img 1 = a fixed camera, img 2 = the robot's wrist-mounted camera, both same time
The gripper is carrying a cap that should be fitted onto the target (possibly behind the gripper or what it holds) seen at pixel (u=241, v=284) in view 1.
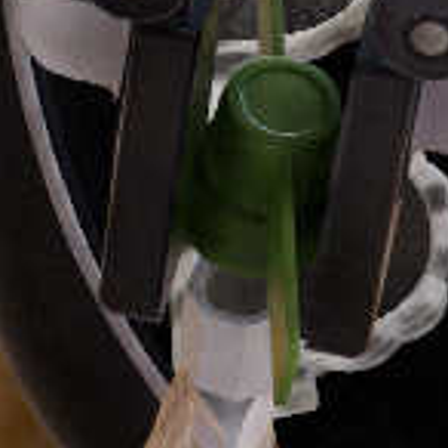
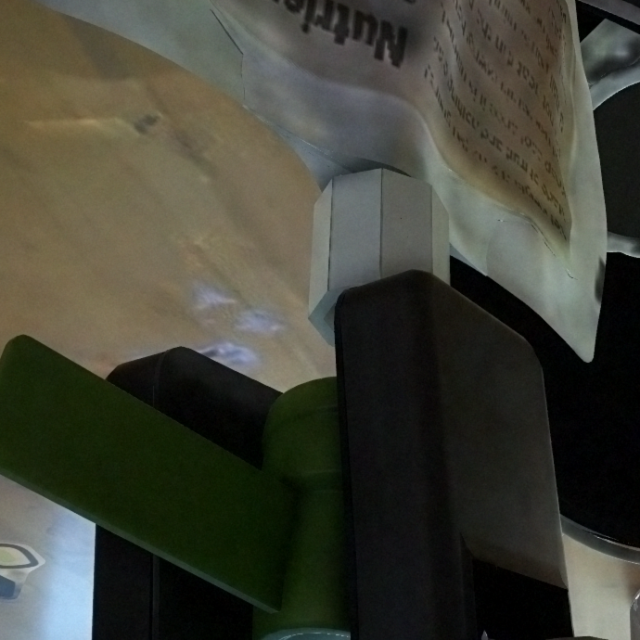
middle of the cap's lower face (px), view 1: (255, 214)
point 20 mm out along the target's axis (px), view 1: (255, 156)
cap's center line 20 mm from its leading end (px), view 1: (286, 100)
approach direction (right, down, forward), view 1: [-0.09, 0.70, 0.71]
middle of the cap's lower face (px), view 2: (375, 431)
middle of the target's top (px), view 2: (379, 319)
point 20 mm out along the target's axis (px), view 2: (377, 530)
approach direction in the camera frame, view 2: [-0.03, -0.81, 0.58]
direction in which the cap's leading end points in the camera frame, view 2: [0.12, -0.78, 0.61]
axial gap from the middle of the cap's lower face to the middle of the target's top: 10.8 mm
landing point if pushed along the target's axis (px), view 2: (376, 324)
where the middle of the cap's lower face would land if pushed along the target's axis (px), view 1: (247, 282)
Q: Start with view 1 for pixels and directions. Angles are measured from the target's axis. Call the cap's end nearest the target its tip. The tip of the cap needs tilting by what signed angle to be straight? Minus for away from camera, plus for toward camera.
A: +7°
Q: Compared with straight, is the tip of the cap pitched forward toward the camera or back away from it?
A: The tip is pitched back away from the camera.
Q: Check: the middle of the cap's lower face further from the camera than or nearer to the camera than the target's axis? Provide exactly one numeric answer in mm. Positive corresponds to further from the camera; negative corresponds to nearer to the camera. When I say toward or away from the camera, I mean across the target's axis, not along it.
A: 0.4
